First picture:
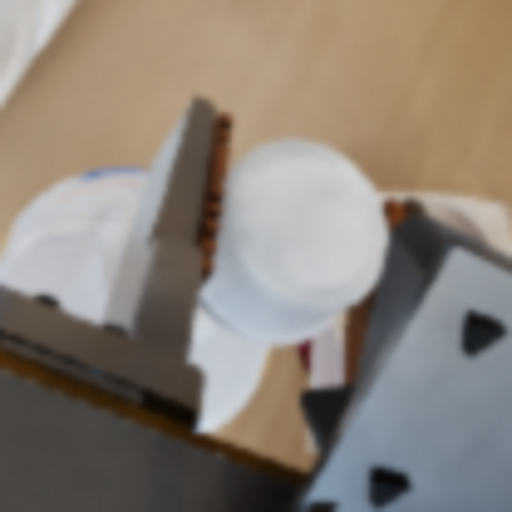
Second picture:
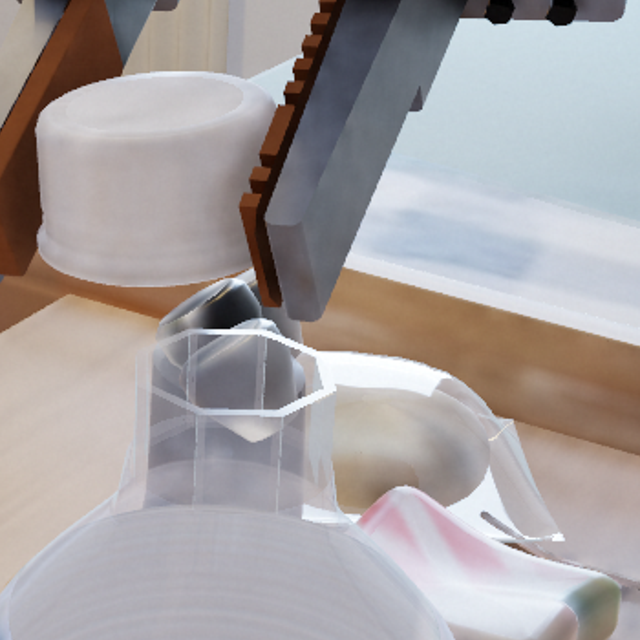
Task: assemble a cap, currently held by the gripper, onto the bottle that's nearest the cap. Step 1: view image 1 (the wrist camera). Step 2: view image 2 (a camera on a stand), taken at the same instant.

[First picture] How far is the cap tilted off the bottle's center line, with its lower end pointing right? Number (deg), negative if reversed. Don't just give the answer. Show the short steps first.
Lower end at (263, 255)
10 mm back along its center line: (291, 235)
If it were straight, that would be at (285, 235)
The difference has a component of 6.4 px right
At about 6.11 px/mm, that's 6.4 / 6.11 = 1.0 mm
Its rear end leans asin(1.0 / 10) = 6° that way, so its lower end points left
Answer: -6

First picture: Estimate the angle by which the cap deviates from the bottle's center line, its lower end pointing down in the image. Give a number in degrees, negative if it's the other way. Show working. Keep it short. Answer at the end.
Lower end at (263, 255)
10 mm back along its center line: (291, 235)
If it were straight, that would be at (285, 235)
The difference has a component of 0.9 px up in the image
At about 6.1 px/mm, that's 0.9 / 6.1 = 0.1 mm
Its rear end leans asin(0.1 / 10) = 1° that way, so its lower end points down in the image
Answer: 1

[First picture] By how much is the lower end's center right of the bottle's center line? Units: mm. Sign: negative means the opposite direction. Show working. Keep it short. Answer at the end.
Lower end at (263, 255), bottle at (186, 248)
Gap along the axis ≈ 14.3 mm
Pushed straight on, it lands at (235, 281)
Its miss has a component of 50.0 px right
Scale that way ≈ 5.58 px/mm
Offset = 50.0 / 5.58 = 9.0 mm
Answer: 9.0

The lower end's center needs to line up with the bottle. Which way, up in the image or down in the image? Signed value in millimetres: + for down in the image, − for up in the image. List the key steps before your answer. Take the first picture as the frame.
Lower end at (263, 255), bottle at (186, 248)
Gap along the axis ≈ 14.3 mm
Pushed straight on, it lands at (235, 281)
Its miss has a component of 27.5 px down in the image
Scale that way ≈ 5.51 px/mm
Offset = 27.5 / 5.51 = 5.0 mm
Answer: -5.0
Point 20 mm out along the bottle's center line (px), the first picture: (221, 208)
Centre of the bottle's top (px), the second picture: (234, 370)
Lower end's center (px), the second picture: (165, 238)
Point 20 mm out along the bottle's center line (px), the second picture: (242, 212)
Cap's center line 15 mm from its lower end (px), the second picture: (155, 118)
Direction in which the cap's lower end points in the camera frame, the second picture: [0.12, 0.93, 0.36]
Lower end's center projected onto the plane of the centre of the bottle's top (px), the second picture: (161, 347)
